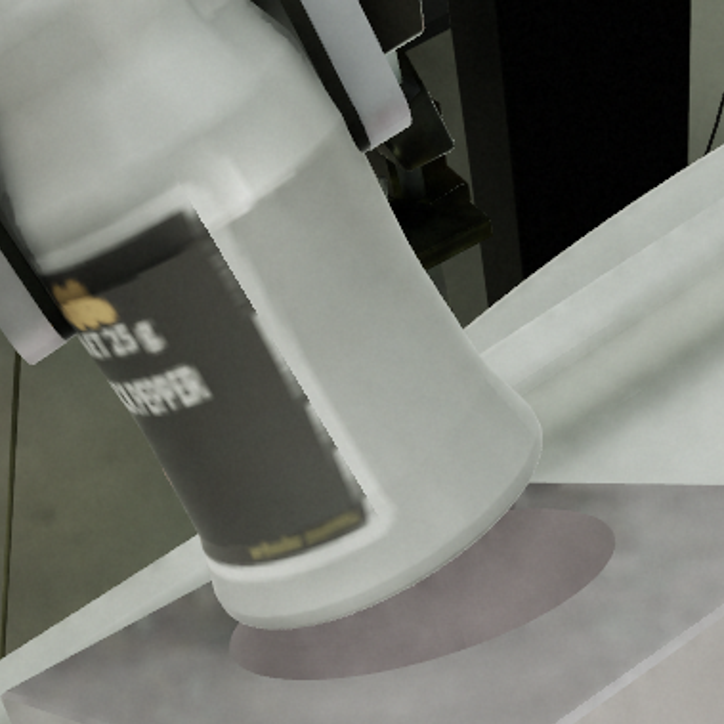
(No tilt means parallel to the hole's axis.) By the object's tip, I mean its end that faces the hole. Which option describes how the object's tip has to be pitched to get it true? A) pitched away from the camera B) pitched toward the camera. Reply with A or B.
B
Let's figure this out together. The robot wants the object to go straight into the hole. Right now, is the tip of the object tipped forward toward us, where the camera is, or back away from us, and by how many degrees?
Back away from us, 9 degrees.
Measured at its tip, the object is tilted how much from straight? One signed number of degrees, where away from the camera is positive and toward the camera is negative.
+9°
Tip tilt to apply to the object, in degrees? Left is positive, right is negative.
+12°
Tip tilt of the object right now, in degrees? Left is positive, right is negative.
-12°
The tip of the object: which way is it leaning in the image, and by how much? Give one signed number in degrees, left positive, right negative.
-12°
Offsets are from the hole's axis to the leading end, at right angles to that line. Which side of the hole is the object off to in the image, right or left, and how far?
Left, 2 mm
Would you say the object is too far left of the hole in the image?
Yes
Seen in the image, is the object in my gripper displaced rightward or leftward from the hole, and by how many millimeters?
Leftward, 2 mm
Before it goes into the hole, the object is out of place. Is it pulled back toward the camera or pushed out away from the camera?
Pushed out
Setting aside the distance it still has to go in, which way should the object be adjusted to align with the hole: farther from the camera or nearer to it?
Nearer
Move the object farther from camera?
No
